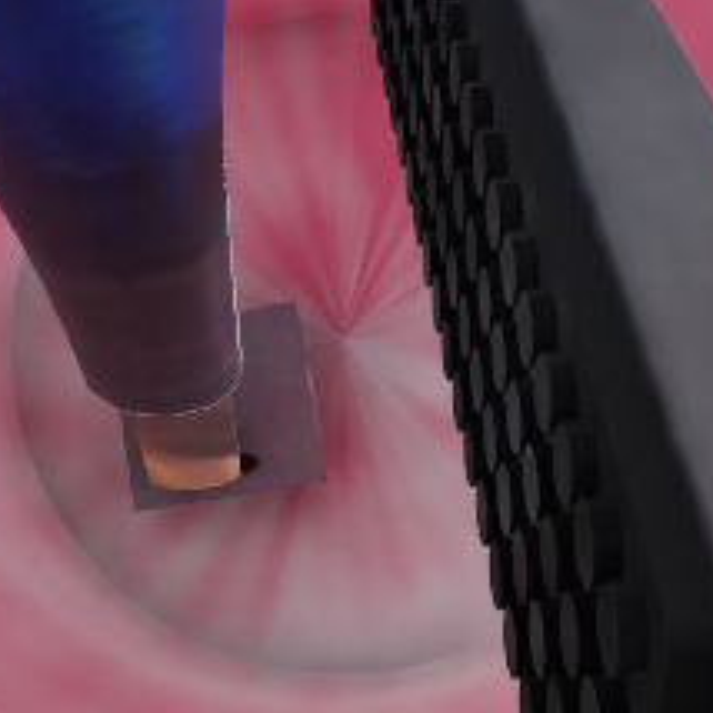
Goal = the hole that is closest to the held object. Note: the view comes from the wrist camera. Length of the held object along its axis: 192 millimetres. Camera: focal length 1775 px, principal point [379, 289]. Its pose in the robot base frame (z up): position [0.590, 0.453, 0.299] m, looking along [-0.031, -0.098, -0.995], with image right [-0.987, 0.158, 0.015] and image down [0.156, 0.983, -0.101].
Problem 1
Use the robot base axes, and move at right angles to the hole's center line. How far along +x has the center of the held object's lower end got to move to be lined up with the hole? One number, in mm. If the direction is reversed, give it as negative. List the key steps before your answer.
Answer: Move right ≈ 1.4 mm, along [-0.99, 0.16, 0.00]
Move down in the image ≈ -2.7 mm, along [0.16, 0.99, 0.00]
x: 1.4 × -0.99 + -2.7 × 0.16 = -1.8 mm
=> -1.8
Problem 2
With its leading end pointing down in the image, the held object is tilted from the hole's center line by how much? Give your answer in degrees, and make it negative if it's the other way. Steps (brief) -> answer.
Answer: Leading end at [197, 483]
50 mm back along its center line: [173, 375]
If it were straight, that would be at [160, 486]
The difference has a component of 111.2 px up in the image
At about 8.44 px/mm, that's 111.2 / 8.44 = 13.2 mm
Its tail end leans asin(13.2 / 50) = 15° that way, so its leading end points down in the image
=> 15
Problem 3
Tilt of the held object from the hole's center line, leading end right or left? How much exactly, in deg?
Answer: left, 1°
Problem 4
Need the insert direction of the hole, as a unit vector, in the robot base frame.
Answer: [0.00, 0.00, -1.00]
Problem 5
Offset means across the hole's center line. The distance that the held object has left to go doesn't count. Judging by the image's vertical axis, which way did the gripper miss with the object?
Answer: Down
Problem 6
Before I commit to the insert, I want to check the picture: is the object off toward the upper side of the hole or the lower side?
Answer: It's off toward the lower side in the picture.
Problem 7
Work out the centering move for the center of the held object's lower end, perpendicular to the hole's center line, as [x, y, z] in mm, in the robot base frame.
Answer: [-1.8, -2.4, 0.0]
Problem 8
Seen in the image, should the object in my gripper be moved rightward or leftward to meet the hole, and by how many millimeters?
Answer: Rightward, 1.4 mm
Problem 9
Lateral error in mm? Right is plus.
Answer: -1.4 mm
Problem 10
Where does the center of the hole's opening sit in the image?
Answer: [212, 465]
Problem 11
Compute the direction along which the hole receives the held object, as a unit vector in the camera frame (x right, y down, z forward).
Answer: [-0.01, 0.10, 0.99]
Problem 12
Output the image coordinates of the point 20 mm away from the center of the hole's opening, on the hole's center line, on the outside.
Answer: [200, 464]
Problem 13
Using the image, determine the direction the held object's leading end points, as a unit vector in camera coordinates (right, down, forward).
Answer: [-0.04, 0.36, 0.93]
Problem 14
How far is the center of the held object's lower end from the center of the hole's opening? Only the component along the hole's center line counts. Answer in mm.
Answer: Unclear when looking along the axis: roughly 0 to 25 mm. A side view would help.
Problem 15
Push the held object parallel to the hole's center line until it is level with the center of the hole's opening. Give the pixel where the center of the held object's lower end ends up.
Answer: [202, 482]
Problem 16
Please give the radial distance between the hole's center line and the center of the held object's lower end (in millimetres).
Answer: 3.0 mm
